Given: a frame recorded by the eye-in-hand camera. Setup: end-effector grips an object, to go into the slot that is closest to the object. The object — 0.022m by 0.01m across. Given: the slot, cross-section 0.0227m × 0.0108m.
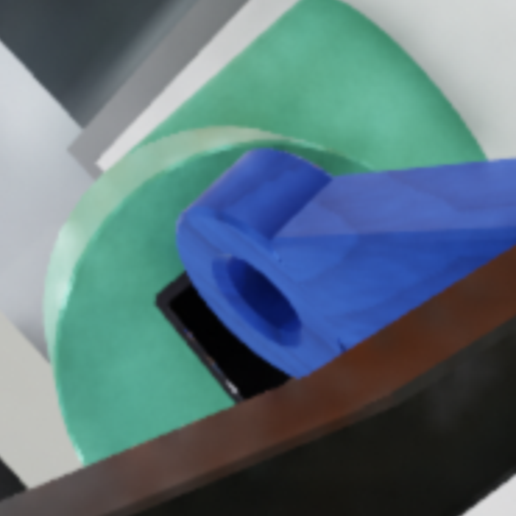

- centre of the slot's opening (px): x=271, y=356
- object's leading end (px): x=234, y=268
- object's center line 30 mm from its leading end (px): x=408, y=265
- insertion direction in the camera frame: [-0.13, -0.06, 0.99]
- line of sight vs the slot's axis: 14°
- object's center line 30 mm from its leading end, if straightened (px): x=286, y=312
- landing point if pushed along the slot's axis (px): x=229, y=263
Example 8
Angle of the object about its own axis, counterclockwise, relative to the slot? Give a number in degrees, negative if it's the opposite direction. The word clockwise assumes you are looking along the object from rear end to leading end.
-1
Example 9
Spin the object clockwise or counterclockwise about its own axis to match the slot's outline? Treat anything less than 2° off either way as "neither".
neither
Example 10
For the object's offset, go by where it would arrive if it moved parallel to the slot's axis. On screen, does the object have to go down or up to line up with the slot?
Down
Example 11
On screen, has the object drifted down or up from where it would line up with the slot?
Up
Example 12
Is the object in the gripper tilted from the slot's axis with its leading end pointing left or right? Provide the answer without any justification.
left
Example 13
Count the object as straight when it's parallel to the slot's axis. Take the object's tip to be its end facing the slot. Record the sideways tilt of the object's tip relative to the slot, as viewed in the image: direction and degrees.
Left, 22°
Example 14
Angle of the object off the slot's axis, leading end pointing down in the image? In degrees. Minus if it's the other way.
7
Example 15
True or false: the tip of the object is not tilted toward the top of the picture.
True
